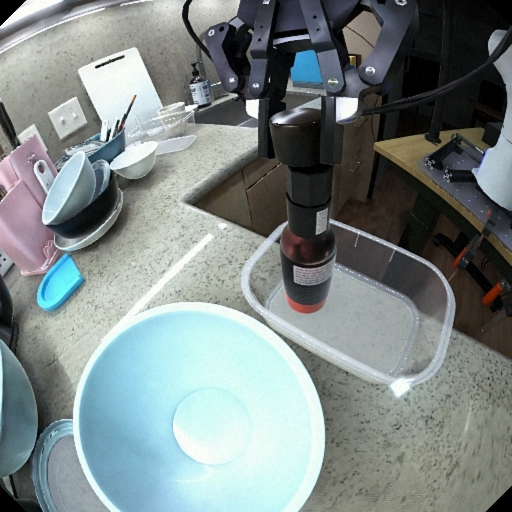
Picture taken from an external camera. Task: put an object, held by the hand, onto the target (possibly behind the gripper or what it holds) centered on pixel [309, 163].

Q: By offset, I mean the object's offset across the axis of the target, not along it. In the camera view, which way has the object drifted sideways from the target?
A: To the left

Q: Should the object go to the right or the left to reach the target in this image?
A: The right

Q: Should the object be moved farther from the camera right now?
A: No

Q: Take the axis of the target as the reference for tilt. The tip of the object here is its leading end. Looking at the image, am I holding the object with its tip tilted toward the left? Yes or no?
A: No

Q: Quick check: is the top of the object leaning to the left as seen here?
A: Yes.
